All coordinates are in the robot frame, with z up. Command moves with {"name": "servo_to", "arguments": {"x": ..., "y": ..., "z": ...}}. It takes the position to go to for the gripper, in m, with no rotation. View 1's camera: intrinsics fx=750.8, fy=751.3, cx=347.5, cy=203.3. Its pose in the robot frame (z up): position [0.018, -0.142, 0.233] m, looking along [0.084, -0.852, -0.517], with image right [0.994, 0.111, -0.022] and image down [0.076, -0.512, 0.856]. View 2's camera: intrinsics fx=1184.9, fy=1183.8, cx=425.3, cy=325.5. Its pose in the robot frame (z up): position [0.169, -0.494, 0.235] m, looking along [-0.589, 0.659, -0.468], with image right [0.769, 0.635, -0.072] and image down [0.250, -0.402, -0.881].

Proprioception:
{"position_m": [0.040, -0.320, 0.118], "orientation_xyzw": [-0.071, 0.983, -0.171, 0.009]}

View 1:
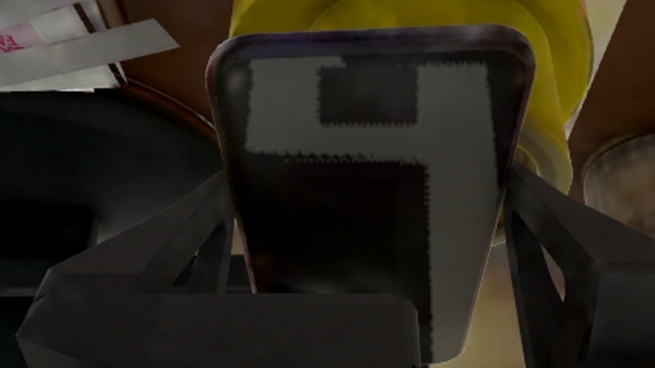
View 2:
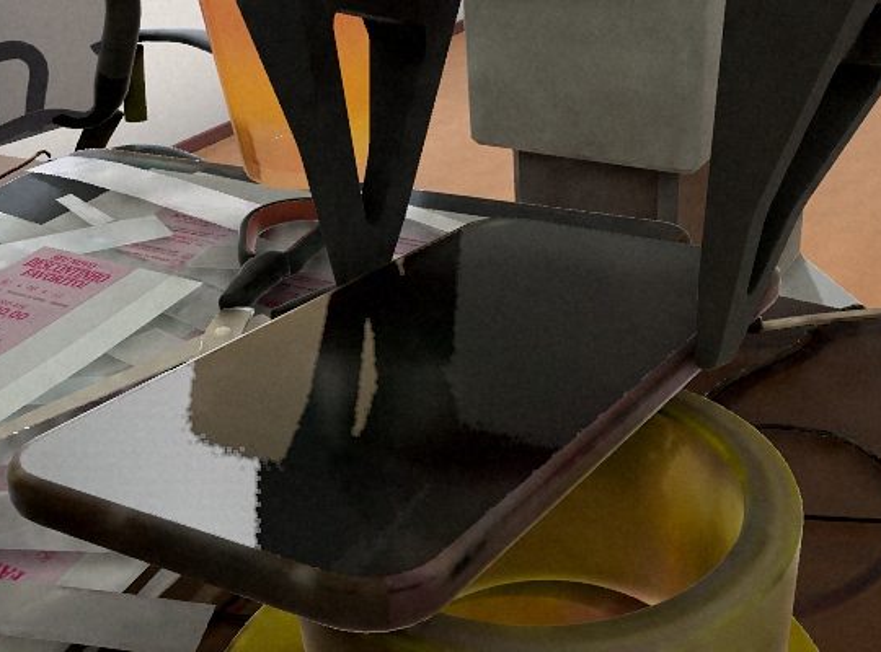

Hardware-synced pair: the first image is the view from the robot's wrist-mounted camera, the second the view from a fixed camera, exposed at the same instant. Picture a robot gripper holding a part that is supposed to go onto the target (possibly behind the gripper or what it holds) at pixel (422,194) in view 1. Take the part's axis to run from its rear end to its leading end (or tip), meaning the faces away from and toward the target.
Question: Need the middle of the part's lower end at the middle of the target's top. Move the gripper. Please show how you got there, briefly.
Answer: Now at [0.040, -0.320, 0.118]
Move by [0.018, -0.003, -0.016]
x: 0.040 + 0.018 = 0.058
y: -0.320 - 0.003 = -0.323
z: 0.118 - 0.016 = 0.102
Final answer: {"name": "servo_to", "arguments": {"x": 0.058, "y": -0.323, "z": 0.102}}

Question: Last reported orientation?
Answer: [-0.071, 0.983, -0.171, 0.009]
